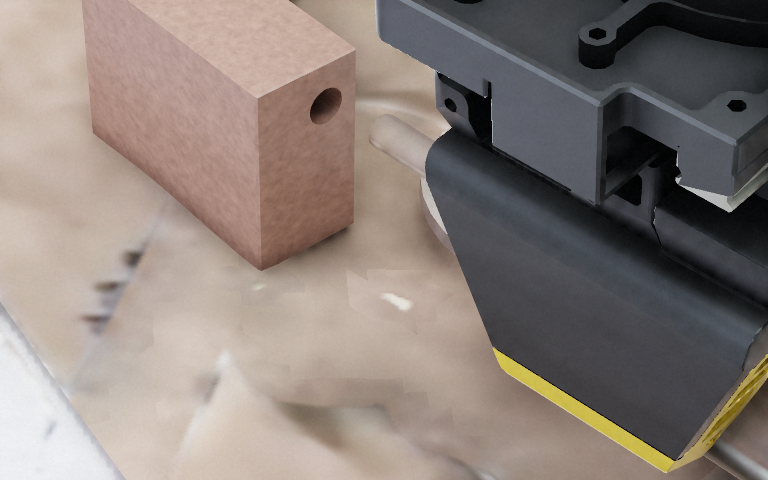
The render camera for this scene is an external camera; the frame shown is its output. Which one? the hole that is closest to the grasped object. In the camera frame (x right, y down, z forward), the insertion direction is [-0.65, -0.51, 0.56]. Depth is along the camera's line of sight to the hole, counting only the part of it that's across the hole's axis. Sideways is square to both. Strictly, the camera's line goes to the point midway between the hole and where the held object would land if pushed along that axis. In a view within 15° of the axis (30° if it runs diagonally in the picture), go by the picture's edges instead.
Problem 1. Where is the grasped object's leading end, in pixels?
(380, 129)

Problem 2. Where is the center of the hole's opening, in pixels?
(325, 106)

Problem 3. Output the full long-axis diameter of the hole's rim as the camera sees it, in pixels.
42

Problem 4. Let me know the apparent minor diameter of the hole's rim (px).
25

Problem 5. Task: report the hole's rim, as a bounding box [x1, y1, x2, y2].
[309, 87, 341, 124]

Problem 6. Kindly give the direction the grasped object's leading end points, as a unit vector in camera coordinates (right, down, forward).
[-0.74, -0.48, 0.47]

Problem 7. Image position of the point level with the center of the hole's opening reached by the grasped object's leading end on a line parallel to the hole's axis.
(355, 110)

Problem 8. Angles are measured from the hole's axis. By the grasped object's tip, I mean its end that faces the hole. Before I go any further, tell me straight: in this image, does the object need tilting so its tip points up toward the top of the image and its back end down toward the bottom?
Yes

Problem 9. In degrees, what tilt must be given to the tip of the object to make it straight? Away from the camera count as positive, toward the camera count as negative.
+6.1°

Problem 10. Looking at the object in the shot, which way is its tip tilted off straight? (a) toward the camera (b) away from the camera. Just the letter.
a

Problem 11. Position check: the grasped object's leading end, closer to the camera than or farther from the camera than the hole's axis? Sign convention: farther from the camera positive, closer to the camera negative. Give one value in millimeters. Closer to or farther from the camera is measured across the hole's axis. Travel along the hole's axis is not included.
8.2

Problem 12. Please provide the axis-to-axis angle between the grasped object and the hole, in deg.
7.3
